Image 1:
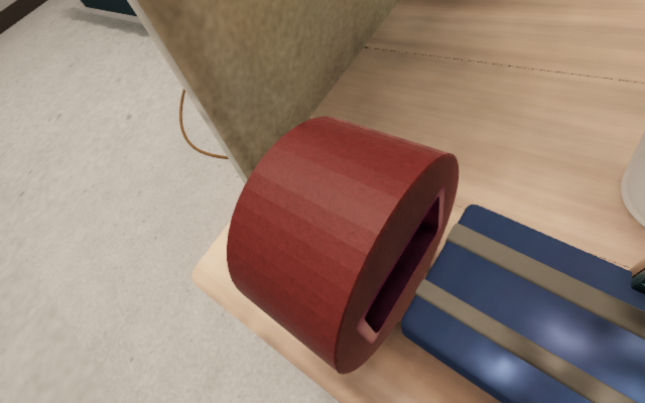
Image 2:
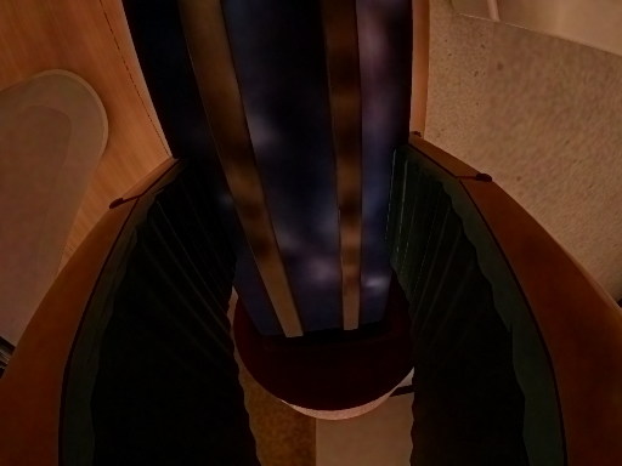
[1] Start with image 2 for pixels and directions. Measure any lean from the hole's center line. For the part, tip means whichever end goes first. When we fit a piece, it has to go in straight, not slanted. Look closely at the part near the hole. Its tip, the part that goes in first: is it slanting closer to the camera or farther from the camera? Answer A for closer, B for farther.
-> A
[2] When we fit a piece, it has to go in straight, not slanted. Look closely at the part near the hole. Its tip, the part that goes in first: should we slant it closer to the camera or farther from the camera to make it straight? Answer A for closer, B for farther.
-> B
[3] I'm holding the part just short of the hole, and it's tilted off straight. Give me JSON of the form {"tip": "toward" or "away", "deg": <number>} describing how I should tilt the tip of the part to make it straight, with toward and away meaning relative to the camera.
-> {"tip": "away", "deg": 4.7}
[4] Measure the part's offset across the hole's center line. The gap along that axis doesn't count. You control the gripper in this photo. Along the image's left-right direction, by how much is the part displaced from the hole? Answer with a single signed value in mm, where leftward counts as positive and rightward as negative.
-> +4.4 mm
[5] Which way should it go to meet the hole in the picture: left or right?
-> Right
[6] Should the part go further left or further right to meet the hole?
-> right
